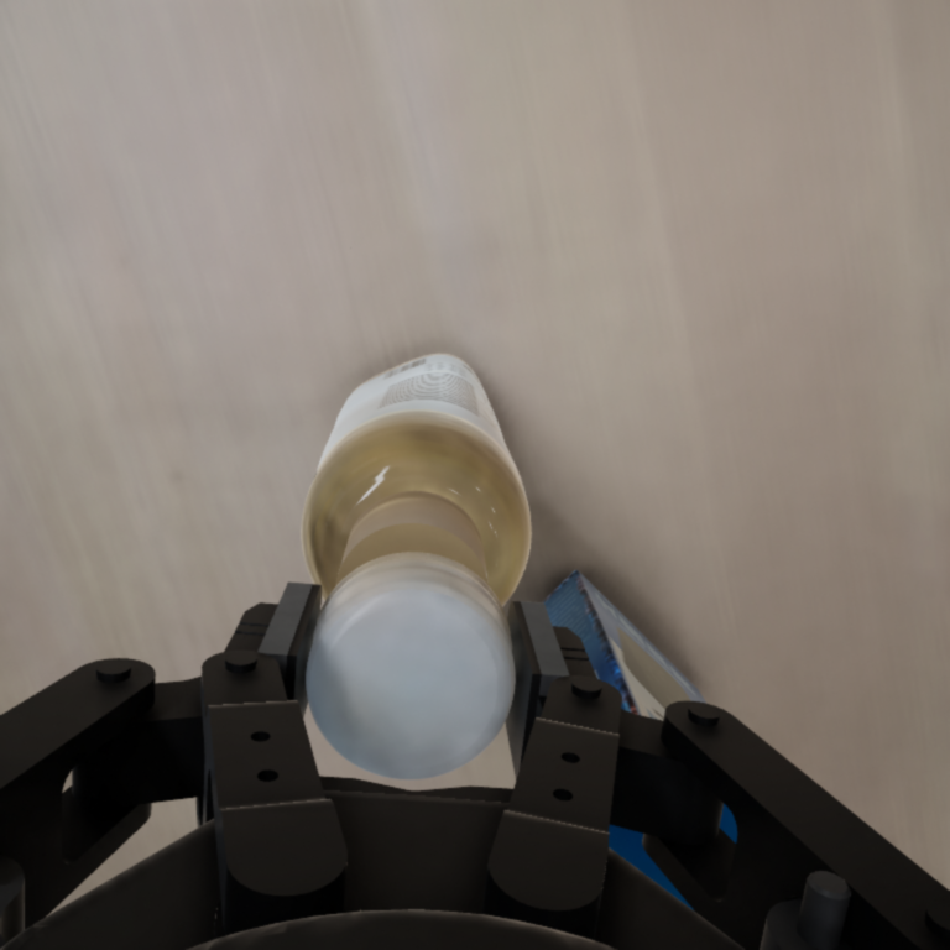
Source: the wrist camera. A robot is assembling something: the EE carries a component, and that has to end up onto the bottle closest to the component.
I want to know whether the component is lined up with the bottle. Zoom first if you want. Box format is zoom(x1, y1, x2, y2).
zoom(220, 420, 560, 760)
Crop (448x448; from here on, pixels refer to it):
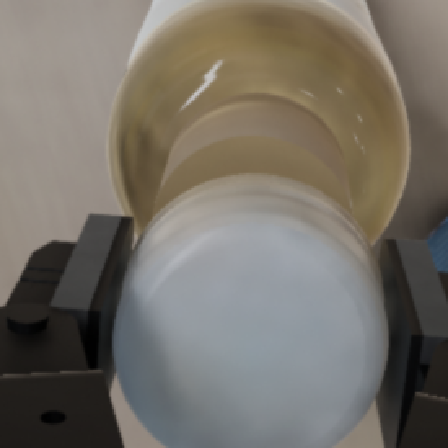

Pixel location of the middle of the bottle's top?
[253, 232]

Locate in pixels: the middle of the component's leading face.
[253, 299]

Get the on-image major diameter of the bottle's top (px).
204 px

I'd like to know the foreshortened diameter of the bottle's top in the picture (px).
189 px

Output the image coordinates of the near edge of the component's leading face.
[262, 173]

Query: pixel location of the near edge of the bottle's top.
[259, 134]

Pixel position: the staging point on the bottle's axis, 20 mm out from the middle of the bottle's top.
[249, 282]

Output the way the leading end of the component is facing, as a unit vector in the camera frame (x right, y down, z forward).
[-0.05, -0.17, 0.98]

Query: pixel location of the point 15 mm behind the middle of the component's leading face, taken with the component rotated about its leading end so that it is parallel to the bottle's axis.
[250, 345]

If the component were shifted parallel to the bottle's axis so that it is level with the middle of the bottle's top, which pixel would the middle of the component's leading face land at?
[256, 249]

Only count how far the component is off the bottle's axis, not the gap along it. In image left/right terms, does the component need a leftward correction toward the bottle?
Yes

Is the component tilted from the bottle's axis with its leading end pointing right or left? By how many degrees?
0°

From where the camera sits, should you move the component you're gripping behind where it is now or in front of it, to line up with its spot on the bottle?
In front

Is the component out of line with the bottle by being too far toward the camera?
No

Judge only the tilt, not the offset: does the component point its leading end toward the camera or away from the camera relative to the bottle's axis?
Away

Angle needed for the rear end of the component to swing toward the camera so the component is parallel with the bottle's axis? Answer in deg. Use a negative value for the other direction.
-5

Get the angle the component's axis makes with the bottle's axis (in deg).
5°
